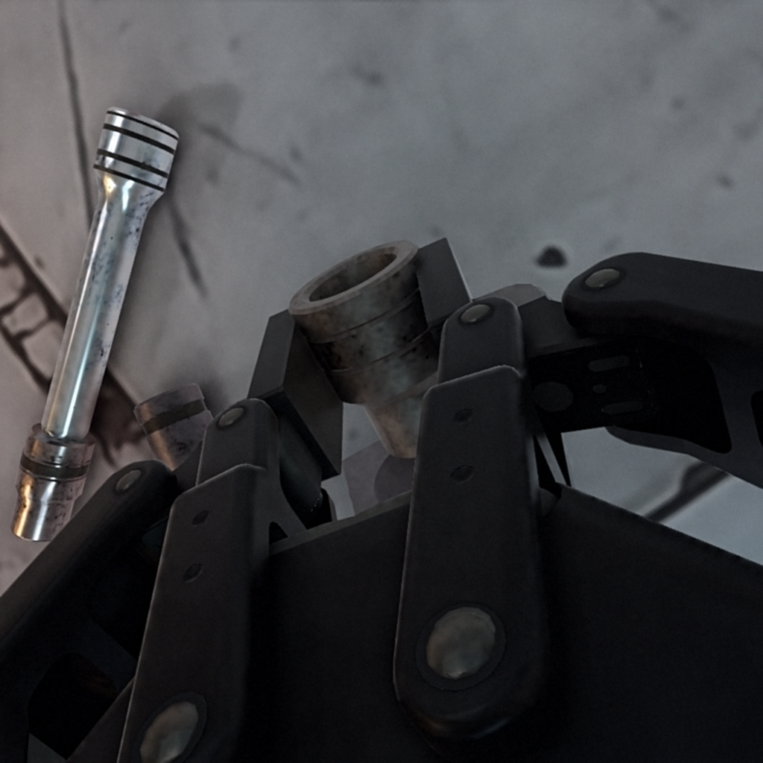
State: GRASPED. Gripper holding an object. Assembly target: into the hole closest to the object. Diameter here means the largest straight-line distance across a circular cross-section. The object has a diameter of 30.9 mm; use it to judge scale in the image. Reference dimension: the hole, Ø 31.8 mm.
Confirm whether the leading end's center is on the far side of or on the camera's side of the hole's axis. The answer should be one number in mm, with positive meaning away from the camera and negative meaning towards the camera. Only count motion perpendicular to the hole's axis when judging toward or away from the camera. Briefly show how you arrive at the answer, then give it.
Leading end at [428, 428], hole at [429, 465]
Gap along the axis ≈ 11.9 mm
Pushed straight in, it lands at [448, 463]
Its miss has a component of 6.9 px towards the camera
Scale that way ≈ 2.41 px/mm
Offset = 6.9 / 2.41 = 2.9 mm
Answer: -2.9
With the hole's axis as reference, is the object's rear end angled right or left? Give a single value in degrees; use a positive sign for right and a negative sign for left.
2
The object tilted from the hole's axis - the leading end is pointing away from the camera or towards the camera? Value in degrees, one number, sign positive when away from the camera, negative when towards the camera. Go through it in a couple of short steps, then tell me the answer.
Leading end at [428, 428]
30 mm back along its center line: [375, 323]
If it were straight, that would be at [372, 328]
The difference has a component of 4.0 px away from the camera
At about 1.77 px/mm, that's 4.0 / 1.77 = 2.3 mm
Its rear end leans asin(2.3 / 30) = 4° that way, so its leading end points towards the camera
Answer: -4
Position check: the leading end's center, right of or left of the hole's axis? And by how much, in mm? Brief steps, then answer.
Leading end at [428, 428], hole at [429, 465]
Gap along the axis ≈ 11.9 mm
Pushed straight in, it lands at [448, 463]
Its miss has a component of 17.3 px right
Scale that way ≈ 3.96 px/mm
Offset = 17.3 / 3.96 = 4.4 mm
Answer: 4.4 mm right
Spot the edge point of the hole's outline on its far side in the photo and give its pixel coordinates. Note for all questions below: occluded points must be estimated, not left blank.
[413, 435]
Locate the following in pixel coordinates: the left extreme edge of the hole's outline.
[375, 496]
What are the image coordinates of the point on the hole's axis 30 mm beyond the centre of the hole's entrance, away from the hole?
[376, 375]
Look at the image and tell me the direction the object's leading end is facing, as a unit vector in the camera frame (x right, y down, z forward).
[0.43, 0.81, 0.40]
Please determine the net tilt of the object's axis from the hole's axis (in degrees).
5
